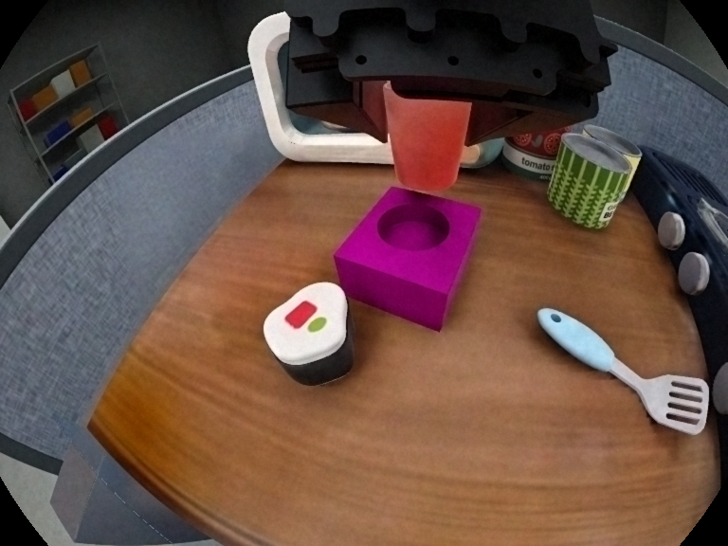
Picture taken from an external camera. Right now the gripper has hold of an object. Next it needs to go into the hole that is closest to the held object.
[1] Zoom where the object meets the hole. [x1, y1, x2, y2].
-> [300, 20, 540, 260]
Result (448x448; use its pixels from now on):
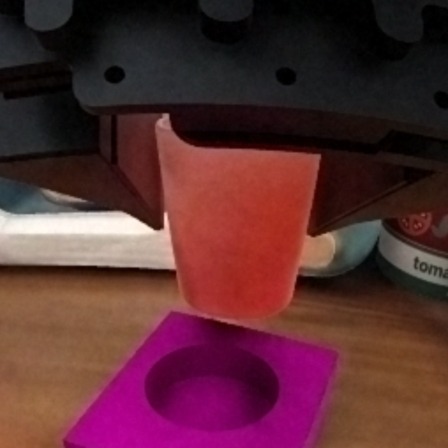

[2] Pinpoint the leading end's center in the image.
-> (235,296)

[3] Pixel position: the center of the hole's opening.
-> (211,383)

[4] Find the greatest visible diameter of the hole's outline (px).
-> 135 px

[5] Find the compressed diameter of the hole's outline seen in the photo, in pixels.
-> 87 px

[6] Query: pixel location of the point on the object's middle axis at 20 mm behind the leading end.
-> (237,233)

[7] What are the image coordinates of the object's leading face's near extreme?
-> (236,323)

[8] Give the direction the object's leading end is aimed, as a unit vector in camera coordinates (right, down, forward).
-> [0.09, 0.69, 0.72]

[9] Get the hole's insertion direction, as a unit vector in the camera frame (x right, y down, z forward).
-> [0.10, 0.66, 0.75]

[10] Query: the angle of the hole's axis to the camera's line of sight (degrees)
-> 51°

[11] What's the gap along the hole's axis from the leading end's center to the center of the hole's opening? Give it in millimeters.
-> 12.3 mm

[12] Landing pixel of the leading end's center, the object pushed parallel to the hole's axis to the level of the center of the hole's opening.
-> (234,330)

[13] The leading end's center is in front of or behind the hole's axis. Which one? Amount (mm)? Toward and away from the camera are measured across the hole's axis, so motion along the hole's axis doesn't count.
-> behind, 26.5 mm

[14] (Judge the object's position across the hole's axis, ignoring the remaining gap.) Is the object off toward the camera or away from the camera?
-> away from the camera

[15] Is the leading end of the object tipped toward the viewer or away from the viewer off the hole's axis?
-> toward
